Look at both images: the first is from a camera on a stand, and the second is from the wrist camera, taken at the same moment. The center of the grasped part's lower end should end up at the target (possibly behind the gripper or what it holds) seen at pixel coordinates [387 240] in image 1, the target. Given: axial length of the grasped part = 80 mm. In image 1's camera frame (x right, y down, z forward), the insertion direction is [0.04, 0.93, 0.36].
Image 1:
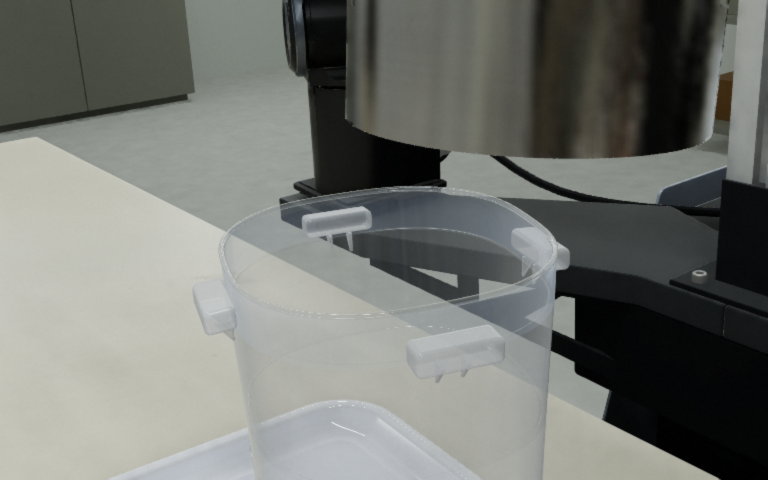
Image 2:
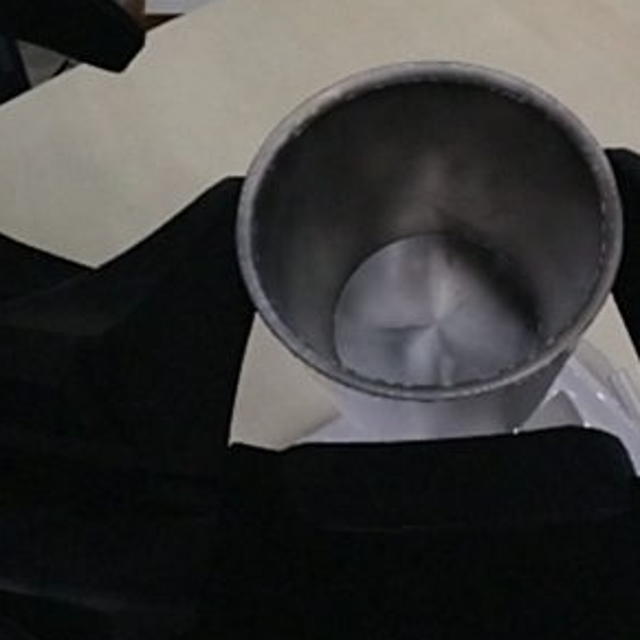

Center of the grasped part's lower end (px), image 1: (523, 117)
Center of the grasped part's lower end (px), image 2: (437, 338)
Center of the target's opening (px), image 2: (523, 435)
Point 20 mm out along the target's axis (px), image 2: (534, 422)
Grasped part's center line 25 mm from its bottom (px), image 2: (435, 309)
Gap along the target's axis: 34 mm
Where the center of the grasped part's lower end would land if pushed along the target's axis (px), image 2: (434, 371)
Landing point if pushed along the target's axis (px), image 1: (520, 277)

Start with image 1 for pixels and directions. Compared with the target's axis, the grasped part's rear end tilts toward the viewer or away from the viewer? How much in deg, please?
3° away

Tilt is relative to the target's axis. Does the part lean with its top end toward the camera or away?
away

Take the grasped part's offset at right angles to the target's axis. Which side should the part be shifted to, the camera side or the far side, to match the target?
The far side, 22 mm.

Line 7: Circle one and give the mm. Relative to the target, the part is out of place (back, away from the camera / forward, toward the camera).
Forward, toward the camera, 22 mm
